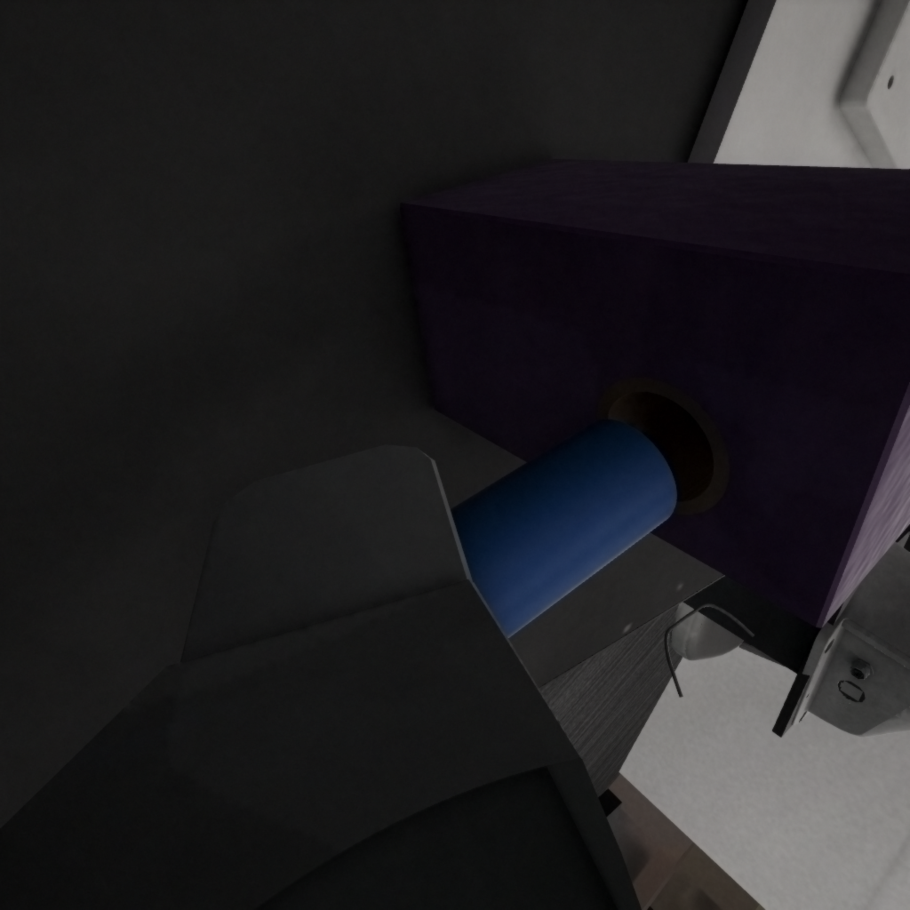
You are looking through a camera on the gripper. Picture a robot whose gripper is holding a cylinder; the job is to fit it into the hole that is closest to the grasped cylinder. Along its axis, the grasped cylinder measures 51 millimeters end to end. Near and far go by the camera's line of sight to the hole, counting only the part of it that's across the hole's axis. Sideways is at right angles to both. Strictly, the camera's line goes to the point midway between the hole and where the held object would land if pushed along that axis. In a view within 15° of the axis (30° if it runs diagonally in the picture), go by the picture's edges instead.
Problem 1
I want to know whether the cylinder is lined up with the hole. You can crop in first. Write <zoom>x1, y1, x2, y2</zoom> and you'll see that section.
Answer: <zoom>420, 270, 850, 700</zoom>
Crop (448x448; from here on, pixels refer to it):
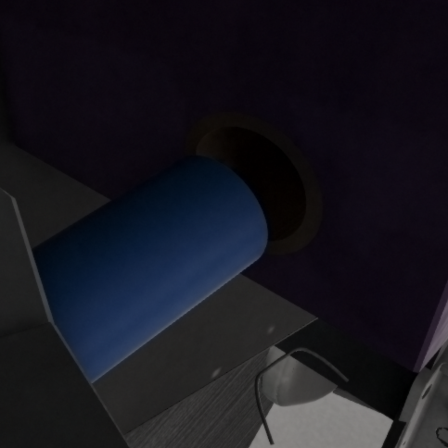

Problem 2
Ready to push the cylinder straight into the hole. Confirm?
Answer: Not yet. Swing the cylinder's rear end 5.0° toward the viewer, pivoting on its leading end. Move the cylinder 2.6 mm away from the viewer. Then guide it straight in.
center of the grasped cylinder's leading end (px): (219, 206)
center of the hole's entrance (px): (245, 184)
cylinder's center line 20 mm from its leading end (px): (92, 292)
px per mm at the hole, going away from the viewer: 5.4
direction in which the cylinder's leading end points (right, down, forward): [0.81, -0.46, 0.36]
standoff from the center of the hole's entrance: 8.1 mm
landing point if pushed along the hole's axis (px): (259, 178)
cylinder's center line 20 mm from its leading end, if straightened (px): (99, 290)
